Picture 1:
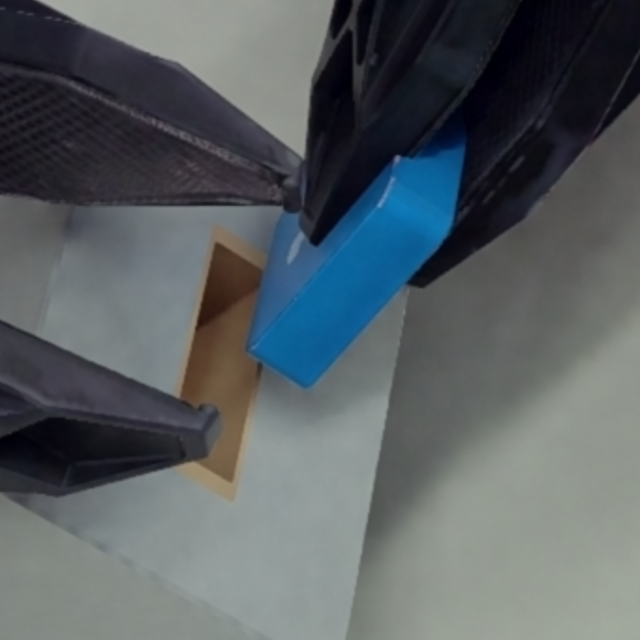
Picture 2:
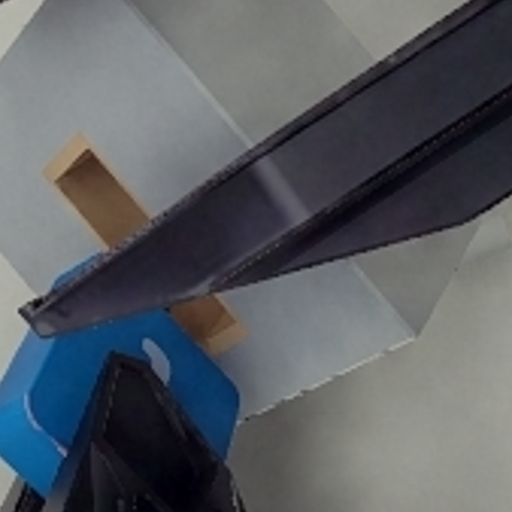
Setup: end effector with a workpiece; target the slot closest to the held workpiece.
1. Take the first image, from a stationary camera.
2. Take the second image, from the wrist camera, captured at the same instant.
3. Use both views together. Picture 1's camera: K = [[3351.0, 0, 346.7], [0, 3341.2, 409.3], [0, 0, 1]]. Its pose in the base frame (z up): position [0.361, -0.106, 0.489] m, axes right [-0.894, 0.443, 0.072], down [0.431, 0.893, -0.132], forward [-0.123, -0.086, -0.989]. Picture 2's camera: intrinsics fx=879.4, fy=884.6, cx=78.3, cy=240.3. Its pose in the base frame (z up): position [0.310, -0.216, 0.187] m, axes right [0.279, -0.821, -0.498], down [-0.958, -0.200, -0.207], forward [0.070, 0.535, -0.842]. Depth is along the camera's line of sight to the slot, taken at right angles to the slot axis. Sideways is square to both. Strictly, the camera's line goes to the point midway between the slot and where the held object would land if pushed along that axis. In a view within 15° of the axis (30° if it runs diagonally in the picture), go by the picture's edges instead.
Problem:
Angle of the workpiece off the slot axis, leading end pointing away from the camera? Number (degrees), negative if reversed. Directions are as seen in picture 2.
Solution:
4.6
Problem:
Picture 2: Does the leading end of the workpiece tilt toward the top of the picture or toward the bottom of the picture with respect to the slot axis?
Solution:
up
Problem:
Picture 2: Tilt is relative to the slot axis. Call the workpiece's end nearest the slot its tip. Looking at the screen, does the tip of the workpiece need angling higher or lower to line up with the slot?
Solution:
Lower
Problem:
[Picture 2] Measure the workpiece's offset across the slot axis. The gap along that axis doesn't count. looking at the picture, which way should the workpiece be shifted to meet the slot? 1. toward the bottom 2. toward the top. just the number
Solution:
2
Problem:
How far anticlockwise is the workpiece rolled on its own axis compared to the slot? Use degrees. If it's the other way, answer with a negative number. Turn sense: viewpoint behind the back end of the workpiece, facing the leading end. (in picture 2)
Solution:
-8.8
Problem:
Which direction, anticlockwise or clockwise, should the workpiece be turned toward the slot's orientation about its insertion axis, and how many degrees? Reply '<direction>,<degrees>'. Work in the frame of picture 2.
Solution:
anticlockwise,8.8
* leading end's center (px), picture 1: x=289, y=305
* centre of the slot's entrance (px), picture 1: x=223, y=360
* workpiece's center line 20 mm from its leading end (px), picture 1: x=378, y=203
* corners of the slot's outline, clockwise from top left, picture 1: x=215, y=240, x=275, y=278, x=232, y=484, x=168, y=446
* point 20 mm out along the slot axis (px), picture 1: x=323, y=296
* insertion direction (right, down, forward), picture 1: [-0.63, 0.38, 0.68]
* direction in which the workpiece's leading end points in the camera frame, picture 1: [-0.57, 0.61, 0.55]
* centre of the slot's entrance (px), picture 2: x=142, y=250
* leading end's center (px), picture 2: x=153, y=331
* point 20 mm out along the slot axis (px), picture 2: x=65, y=320
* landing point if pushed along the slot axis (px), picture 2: x=166, y=317
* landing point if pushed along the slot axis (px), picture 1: x=270, y=317
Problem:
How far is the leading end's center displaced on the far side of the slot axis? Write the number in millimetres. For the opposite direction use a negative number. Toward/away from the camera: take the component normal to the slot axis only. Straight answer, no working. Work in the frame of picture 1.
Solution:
11.5
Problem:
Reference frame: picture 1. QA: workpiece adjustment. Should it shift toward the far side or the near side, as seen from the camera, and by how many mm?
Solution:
Near side, 11.5 mm
